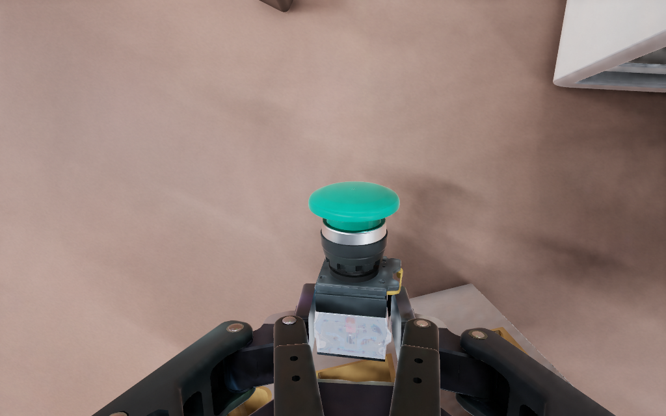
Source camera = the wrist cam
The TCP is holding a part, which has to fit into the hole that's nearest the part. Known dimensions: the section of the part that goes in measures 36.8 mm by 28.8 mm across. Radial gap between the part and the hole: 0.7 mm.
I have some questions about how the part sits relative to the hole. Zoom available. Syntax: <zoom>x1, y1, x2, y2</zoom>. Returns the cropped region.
<zoom>150, 36, 530, 416</zoom>
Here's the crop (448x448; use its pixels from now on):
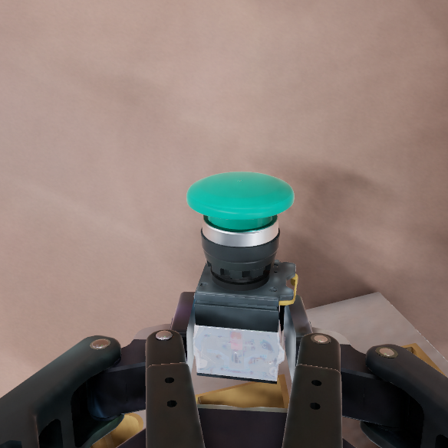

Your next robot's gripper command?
Tilt the part's rear end 12 deg left and 18 deg farther from the camera, pivoting on its leading end. Twist it 9 deg counterclockwise, as seen from its rear end. Shift the part 6.8 mm left and 6.0 mm closer to the camera. Then guide it straight in.

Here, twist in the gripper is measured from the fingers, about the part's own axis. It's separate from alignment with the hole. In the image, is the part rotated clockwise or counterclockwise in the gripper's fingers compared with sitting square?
clockwise

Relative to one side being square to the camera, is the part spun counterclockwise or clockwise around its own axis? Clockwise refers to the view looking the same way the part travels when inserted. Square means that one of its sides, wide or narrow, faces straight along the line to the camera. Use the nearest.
clockwise
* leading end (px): (240, 356)
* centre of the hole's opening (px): (238, 407)
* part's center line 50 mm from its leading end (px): (240, 254)
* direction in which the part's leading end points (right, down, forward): [0.02, 0.93, 0.38]
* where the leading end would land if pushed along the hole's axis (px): (251, 394)
